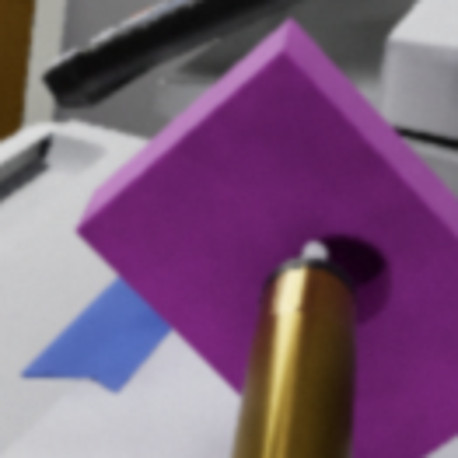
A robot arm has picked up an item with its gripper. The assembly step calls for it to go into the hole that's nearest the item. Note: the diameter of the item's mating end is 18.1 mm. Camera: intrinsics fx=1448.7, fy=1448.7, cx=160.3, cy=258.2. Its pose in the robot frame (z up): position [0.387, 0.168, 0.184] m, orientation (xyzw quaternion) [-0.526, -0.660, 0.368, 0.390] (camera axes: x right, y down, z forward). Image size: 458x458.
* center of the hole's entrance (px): [340, 282]
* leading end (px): [314, 252]
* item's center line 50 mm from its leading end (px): [300, 379]
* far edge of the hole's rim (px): [336, 327]
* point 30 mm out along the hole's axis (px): [335, 348]
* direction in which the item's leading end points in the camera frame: [0.15, -0.45, 0.88]
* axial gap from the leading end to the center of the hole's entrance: 0 mm
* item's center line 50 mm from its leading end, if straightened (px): [302, 367]
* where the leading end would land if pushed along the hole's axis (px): [315, 251]
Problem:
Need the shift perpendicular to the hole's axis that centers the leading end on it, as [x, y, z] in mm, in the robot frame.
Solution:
[0.0, 6.4, -5.8]
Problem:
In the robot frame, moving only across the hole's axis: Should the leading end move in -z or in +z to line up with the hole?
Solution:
-z
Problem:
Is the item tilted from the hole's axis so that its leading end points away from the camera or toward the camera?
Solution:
toward
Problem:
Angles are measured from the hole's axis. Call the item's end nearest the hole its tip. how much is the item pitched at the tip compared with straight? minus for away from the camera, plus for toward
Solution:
+3°
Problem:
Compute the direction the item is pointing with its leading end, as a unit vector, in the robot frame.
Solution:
[-1.00, 0.00, 0.05]
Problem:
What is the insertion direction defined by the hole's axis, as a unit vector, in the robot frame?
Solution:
[-1.00, 0.00, 0.00]
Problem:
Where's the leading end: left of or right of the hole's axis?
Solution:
left
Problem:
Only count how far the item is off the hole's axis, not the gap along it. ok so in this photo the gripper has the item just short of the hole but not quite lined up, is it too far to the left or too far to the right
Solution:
too far to the left
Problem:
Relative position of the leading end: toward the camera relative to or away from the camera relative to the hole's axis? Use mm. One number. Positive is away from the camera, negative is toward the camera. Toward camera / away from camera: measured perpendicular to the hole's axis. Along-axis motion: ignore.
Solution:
-6
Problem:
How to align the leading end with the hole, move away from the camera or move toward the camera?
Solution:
away
